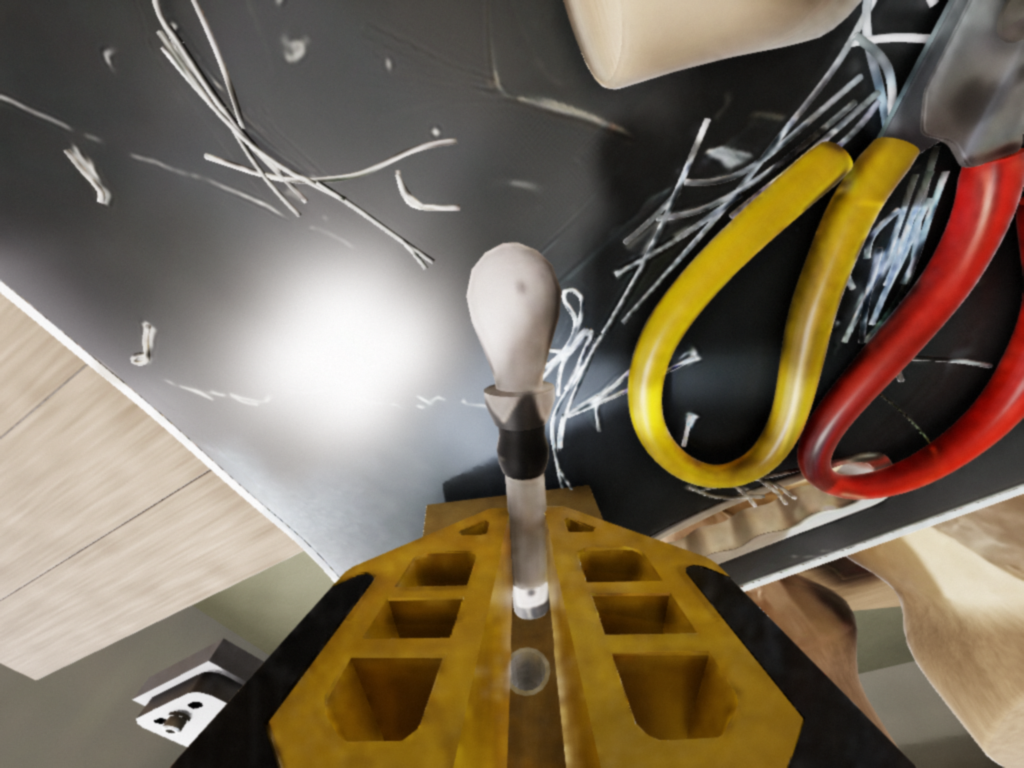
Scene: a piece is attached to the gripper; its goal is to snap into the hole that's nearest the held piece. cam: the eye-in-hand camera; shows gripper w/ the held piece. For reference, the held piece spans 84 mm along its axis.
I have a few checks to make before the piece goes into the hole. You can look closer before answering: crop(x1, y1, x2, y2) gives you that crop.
crop(400, 470, 660, 730)
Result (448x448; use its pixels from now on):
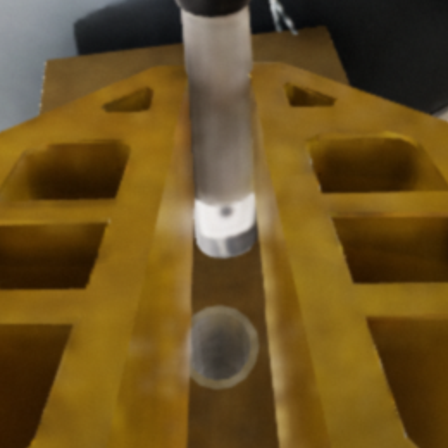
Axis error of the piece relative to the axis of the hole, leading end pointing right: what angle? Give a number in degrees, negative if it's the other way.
-1
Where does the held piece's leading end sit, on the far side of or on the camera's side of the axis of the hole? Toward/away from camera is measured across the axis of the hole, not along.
far side
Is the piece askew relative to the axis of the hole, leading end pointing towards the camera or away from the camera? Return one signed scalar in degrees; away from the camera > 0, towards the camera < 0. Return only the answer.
-11
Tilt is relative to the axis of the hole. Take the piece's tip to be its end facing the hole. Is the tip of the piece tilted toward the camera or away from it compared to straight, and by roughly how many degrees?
Toward the camera, 11°
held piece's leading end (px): x=227, y=245
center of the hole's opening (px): x=218, y=345
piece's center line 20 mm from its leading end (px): x=221, y=125
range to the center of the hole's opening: 12.5 cm
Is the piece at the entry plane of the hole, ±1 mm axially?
no
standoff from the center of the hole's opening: 19 mm
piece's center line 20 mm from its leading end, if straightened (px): x=221, y=148
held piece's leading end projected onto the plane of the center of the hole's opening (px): x=232, y=323
